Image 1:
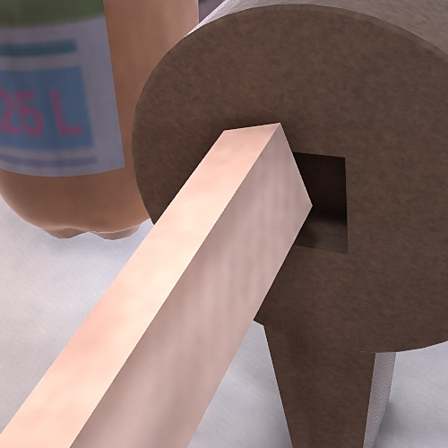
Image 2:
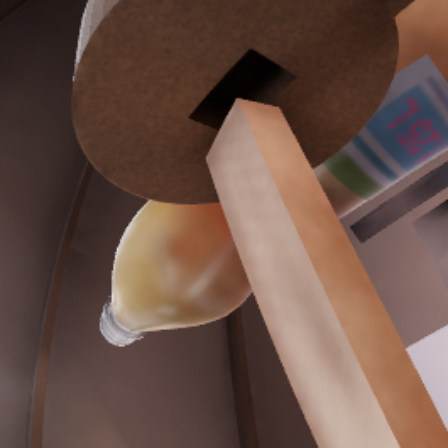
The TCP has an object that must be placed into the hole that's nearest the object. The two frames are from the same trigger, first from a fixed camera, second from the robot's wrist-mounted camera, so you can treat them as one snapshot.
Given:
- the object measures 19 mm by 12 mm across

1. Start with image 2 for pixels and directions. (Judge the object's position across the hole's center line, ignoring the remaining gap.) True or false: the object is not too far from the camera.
False

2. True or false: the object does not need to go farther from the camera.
True

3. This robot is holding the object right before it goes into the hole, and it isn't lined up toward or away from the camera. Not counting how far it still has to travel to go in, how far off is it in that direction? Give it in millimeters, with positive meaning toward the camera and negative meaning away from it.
-10.0 mm

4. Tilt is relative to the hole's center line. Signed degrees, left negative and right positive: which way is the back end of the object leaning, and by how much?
+3°

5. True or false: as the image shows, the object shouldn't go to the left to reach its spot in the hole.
True

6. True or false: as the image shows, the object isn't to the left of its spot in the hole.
False

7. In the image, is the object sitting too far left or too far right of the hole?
Left

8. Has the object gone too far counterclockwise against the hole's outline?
Yes

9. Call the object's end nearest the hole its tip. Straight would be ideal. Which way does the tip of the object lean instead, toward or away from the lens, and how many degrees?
Away from the lens, 2°
